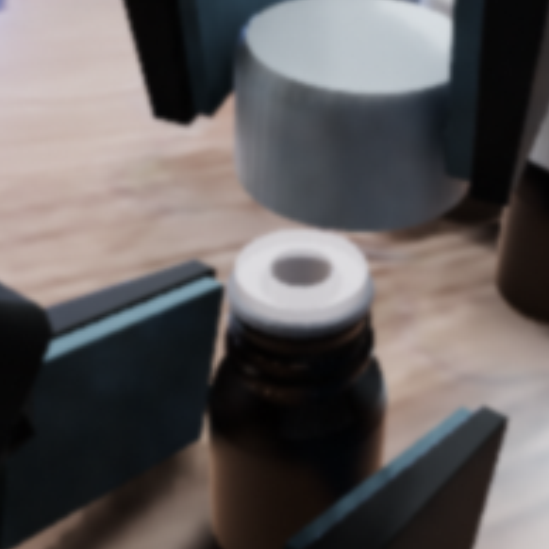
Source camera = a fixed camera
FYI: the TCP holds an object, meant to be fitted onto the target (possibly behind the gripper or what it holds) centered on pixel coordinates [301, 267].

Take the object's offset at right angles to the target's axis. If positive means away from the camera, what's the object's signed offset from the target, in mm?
-5.8 mm
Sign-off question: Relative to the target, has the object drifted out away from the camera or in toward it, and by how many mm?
In toward the camera, 5.8 mm
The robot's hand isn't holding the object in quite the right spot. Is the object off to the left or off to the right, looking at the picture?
It's off to the right.
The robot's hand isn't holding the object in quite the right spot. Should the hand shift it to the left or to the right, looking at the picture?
It should shift it to the left.
